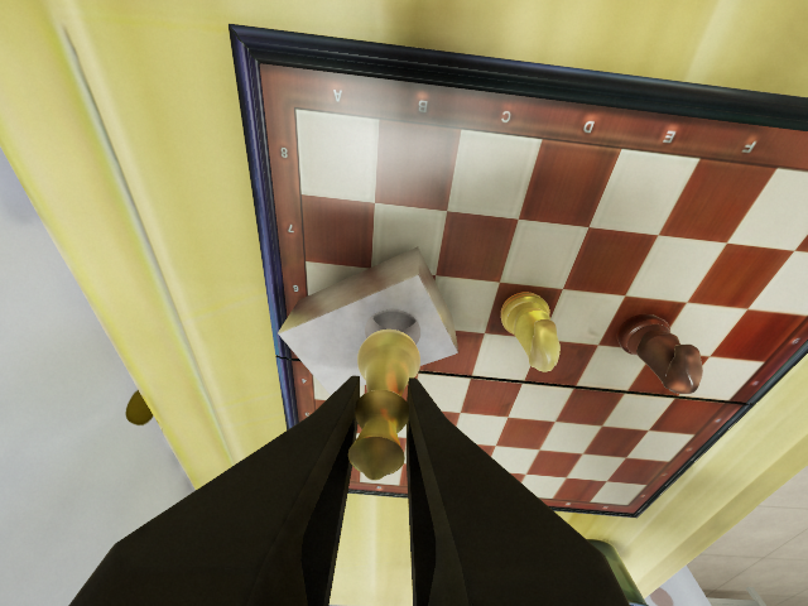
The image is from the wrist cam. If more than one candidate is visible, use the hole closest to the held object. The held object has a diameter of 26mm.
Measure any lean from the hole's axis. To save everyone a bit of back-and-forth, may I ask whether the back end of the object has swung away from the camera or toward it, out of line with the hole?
Toward
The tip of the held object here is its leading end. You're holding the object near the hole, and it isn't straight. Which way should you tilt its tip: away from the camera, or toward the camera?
toward
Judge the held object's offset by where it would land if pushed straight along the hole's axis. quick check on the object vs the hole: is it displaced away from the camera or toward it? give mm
toward the camera, 2 mm
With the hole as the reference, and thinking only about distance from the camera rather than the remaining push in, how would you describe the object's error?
Closer to the camera than the target
